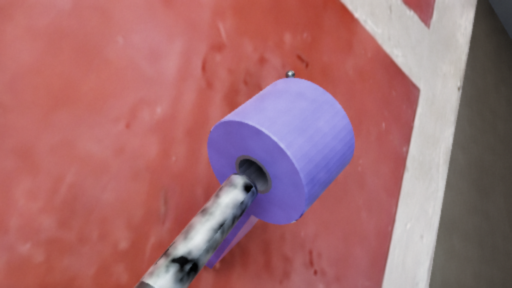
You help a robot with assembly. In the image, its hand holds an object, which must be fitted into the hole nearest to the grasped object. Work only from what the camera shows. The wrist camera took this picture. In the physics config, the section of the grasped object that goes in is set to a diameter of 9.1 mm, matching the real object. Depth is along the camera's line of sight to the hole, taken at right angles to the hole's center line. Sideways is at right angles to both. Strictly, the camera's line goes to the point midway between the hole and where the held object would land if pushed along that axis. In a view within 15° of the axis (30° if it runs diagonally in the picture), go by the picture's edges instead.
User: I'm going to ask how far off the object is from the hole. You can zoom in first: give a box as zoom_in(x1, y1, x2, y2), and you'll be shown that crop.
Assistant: zoom_in(160, 148, 300, 288)
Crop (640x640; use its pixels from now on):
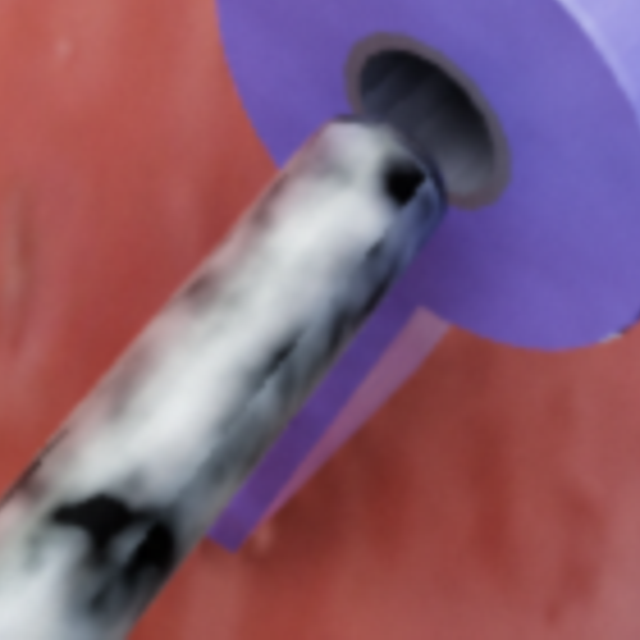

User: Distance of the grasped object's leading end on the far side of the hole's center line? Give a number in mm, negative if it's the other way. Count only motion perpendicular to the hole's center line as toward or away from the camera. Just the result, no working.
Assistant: 2

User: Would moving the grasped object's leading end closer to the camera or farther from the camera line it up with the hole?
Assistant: closer

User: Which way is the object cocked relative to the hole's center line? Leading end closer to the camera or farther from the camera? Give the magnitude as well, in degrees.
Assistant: farther, 1°

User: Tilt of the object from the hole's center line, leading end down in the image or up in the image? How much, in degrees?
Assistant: up, 7°

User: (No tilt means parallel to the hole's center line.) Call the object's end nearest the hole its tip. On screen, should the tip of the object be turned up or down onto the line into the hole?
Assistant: down
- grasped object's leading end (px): (390, 163)
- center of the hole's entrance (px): (425, 122)
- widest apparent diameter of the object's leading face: 152 px
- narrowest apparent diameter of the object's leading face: 85 px
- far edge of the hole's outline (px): (389, 154)
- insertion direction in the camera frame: [0.61, -0.50, 0.61]
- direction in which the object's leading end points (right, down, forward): [0.51, -0.59, 0.62]
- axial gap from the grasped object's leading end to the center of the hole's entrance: 3 mm
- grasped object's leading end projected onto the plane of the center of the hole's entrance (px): (419, 137)
